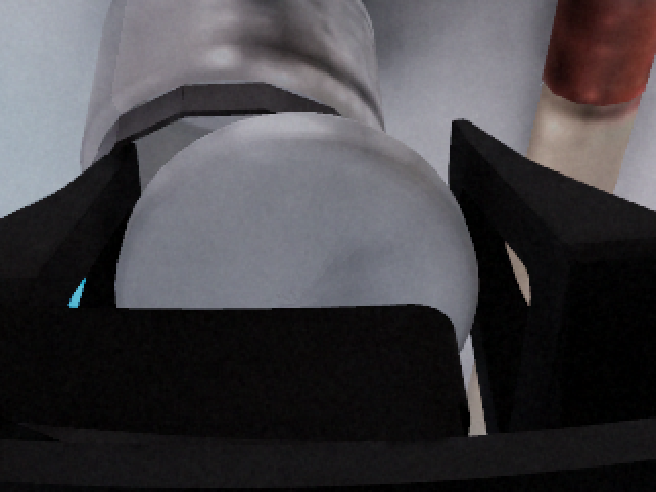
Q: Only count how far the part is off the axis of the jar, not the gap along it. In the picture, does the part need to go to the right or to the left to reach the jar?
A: It needs to go to the left.
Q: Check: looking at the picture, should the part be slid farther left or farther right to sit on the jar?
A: Farther left
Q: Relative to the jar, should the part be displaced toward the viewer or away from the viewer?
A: Away from the viewer
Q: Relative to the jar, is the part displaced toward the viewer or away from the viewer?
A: Toward the viewer
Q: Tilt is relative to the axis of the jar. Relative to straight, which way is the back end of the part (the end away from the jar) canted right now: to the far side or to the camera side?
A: Camera side
